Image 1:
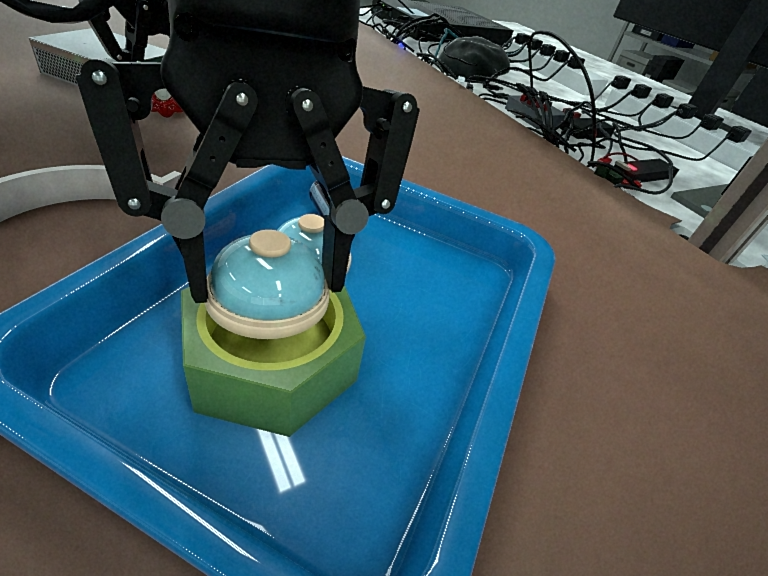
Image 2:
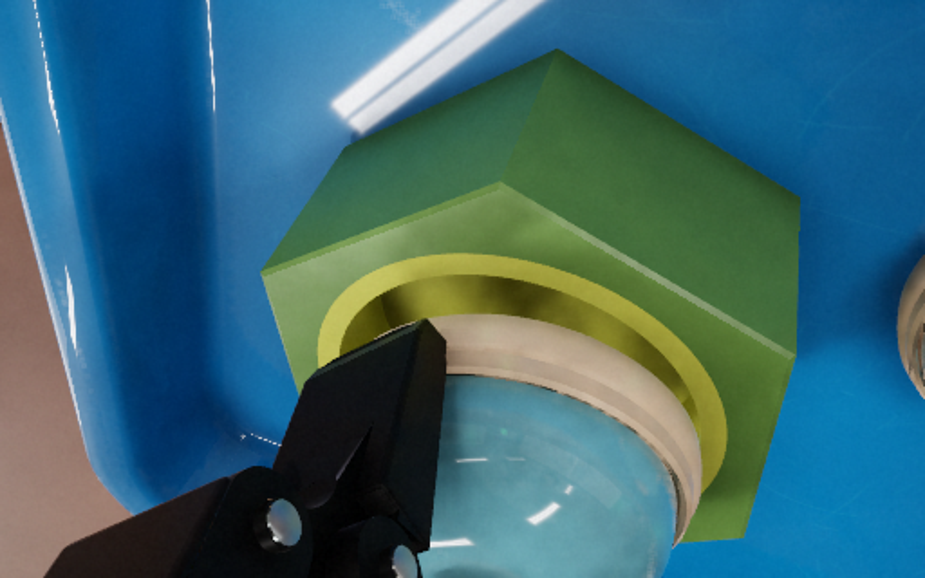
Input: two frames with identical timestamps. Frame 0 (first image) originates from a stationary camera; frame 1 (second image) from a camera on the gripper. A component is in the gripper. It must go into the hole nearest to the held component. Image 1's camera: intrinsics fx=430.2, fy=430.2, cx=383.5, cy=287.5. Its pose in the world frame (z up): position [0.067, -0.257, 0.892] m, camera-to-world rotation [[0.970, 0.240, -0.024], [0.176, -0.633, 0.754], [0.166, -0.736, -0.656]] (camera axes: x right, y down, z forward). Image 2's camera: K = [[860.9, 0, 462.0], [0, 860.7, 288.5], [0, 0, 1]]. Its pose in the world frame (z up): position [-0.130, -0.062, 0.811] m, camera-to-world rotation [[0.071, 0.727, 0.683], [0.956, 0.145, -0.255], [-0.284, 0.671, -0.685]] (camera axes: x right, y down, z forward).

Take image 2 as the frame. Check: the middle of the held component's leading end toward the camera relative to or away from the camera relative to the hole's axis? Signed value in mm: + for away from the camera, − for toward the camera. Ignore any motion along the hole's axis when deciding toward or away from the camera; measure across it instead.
-4.0
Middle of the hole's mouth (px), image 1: x=272, y=312
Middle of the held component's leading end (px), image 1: x=268, y=297
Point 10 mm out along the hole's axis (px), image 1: x=272, y=300
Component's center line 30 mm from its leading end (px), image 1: x=270, y=254
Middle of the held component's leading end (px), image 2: x=513, y=437
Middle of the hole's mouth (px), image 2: x=510, y=412
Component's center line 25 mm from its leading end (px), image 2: x=486, y=560
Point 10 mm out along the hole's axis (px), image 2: x=497, y=453
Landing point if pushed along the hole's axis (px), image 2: x=523, y=403
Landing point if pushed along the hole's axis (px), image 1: x=268, y=308
